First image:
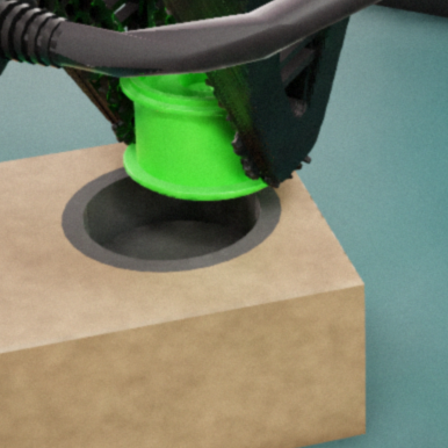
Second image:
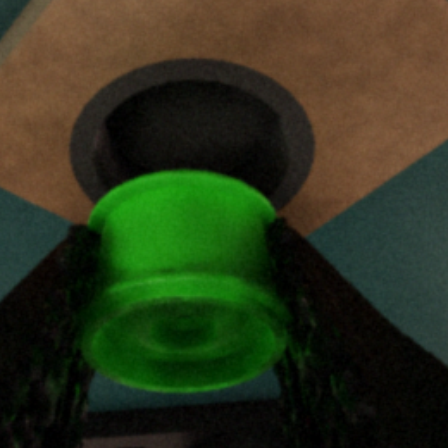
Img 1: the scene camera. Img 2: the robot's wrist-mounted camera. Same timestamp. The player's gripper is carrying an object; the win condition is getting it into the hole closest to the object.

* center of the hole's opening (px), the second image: x=192, y=160
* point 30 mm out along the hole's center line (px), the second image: x=196, y=319

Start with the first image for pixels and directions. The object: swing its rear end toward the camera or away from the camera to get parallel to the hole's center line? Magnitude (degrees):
toward, 3°

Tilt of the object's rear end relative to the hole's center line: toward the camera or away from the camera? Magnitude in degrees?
away, 3°

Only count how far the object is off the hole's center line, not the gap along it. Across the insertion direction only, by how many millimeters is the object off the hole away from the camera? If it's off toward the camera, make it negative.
+7.3 mm

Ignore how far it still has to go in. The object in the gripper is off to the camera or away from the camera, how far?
Away from the camera, 7.3 mm.
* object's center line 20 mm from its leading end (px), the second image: x=183, y=337
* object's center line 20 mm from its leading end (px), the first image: x=205, y=76
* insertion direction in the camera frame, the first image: [0.04, 0.85, 0.52]
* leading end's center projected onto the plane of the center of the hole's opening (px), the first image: x=209, y=191
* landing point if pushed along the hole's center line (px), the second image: x=183, y=200
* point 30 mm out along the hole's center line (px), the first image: x=161, y=79

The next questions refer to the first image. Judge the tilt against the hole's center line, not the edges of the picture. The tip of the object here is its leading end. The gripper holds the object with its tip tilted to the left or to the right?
The tip is tilted to the left.
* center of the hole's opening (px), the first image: x=171, y=212
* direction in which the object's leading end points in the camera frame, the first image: [0.01, 0.88, 0.48]
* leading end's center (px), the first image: x=207, y=165
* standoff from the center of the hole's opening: 6.1 mm
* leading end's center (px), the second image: x=183, y=225

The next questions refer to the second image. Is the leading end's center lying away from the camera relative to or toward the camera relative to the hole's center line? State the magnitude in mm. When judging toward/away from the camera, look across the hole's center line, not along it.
away, 10.7 mm
